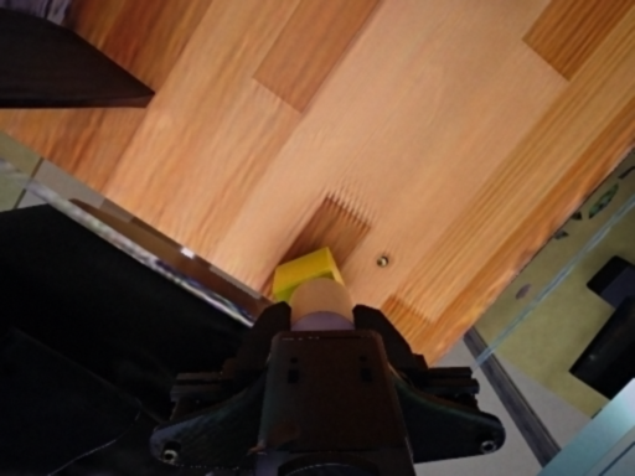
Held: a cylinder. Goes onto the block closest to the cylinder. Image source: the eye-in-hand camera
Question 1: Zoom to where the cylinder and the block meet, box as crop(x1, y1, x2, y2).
crop(210, 210, 400, 400)
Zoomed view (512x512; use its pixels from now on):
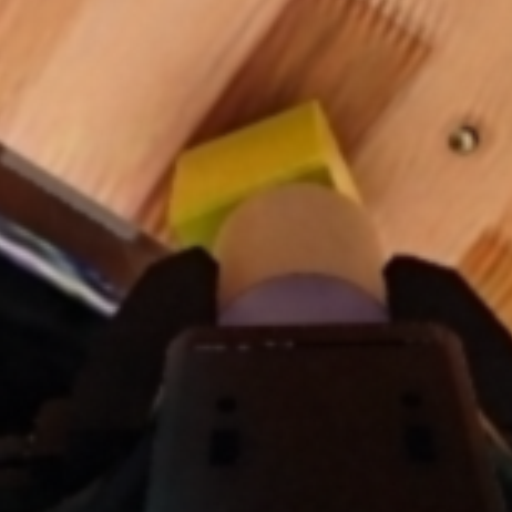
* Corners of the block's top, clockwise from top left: (165, 219), (323, 156), (383, 290), (230, 348)
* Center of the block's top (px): (275, 255)
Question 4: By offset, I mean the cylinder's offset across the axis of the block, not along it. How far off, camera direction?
2 mm too close to the camera.
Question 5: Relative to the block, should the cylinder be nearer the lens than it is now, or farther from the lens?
Farther
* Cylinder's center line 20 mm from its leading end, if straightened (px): (303, 319)
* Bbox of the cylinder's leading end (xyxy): [213, 181, 384, 333]
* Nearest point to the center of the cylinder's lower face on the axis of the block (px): (276, 271)
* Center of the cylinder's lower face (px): (298, 259)
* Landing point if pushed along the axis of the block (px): (297, 243)
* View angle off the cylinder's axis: 29°
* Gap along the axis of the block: 6 mm
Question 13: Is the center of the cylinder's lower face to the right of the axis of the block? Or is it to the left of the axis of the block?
Right
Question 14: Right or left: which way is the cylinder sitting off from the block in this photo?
right
